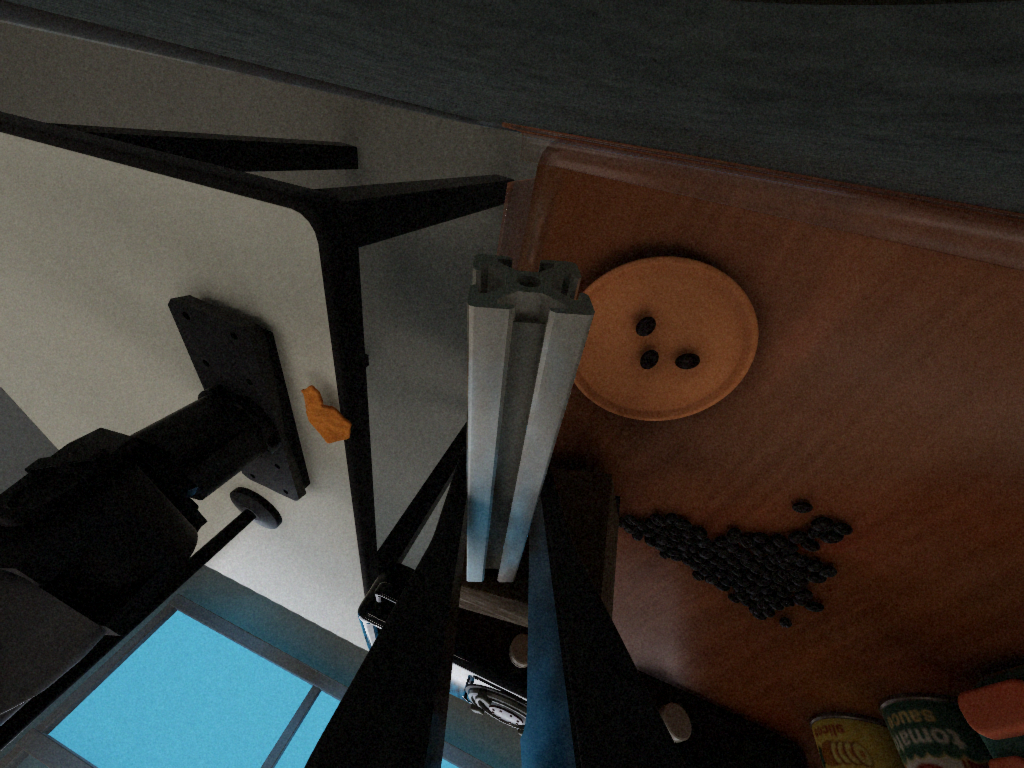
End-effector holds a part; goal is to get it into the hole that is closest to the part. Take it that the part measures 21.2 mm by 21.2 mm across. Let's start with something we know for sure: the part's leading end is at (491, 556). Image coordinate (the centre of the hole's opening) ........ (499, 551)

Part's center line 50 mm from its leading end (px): (498, 501)
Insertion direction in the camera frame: [0.27, 0.73, 0.63]
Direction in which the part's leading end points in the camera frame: [-0.09, 0.73, 0.68]
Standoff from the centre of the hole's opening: 6.0 mm
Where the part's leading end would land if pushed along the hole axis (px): (495, 561)
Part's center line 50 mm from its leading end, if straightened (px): (448, 499)
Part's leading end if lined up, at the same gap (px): (495, 546)

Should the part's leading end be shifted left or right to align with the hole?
Right

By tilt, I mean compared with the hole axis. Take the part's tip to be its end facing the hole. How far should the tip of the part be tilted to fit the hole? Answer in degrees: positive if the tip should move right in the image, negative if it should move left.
+21°

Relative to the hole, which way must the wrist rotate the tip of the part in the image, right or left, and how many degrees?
Right, 21 degrees

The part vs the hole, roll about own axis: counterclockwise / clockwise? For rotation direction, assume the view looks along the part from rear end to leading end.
Counterclockwise

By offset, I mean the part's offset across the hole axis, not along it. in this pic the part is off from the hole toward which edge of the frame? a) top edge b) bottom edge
b

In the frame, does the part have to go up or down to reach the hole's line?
It has to go up in the frame.
